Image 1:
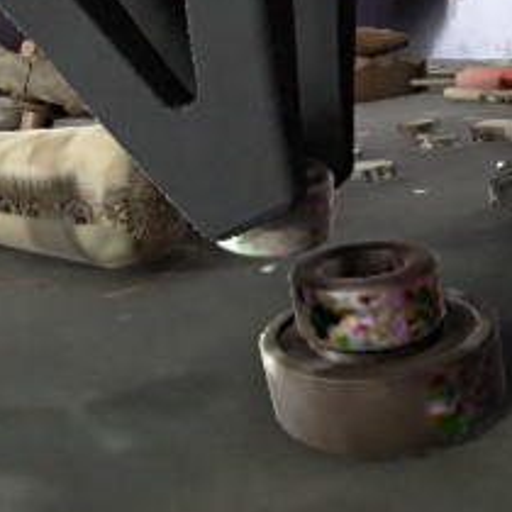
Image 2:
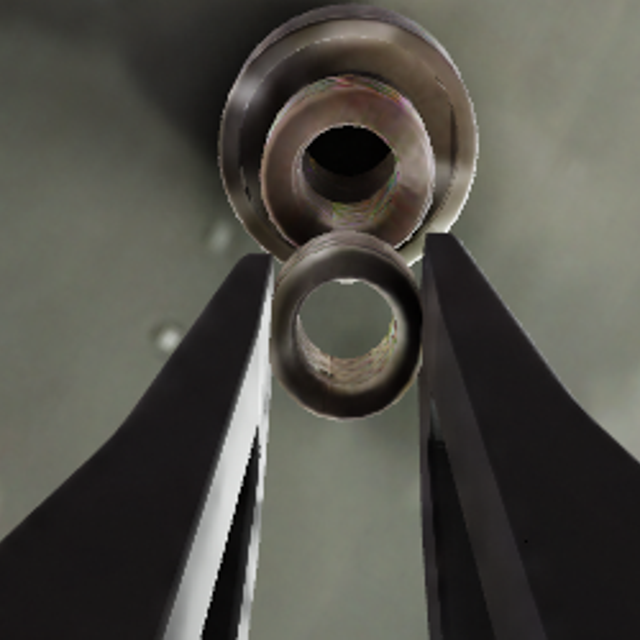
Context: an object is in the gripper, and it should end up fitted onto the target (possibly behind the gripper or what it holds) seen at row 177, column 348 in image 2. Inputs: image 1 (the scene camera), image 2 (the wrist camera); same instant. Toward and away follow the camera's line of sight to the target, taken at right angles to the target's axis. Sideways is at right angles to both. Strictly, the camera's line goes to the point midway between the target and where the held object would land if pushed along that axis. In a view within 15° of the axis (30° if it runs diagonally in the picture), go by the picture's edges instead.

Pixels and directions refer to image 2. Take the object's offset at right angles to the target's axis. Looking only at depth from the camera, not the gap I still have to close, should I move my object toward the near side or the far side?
Toward the near side.

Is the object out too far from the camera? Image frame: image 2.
Yes

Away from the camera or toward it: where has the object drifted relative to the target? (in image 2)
Away from it

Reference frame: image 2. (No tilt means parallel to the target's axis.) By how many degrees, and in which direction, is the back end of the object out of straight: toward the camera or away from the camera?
8°, toward the camera

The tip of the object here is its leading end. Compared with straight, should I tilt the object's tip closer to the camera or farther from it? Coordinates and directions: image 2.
Closer to the camera.

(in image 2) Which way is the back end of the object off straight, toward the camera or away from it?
Toward the camera, by 8°.
